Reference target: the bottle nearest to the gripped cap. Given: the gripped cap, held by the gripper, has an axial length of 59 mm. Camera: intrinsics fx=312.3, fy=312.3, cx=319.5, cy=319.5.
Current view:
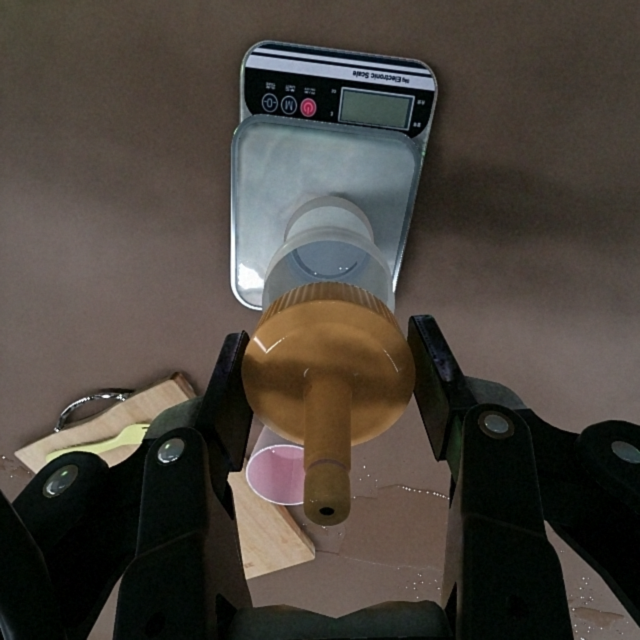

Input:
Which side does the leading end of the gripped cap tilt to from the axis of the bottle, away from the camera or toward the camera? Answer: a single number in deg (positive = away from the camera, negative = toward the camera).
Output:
0
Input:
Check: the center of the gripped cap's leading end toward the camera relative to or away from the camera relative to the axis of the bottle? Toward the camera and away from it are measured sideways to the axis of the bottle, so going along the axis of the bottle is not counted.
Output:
away
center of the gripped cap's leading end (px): [327, 354]
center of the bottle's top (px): [328, 296]
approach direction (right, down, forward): [0.02, -0.38, 0.92]
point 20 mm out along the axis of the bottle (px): [328, 314]
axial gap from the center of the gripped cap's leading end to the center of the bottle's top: 19.8 mm
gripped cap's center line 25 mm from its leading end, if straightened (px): [327, 396]
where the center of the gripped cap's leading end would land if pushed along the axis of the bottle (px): [327, 331]
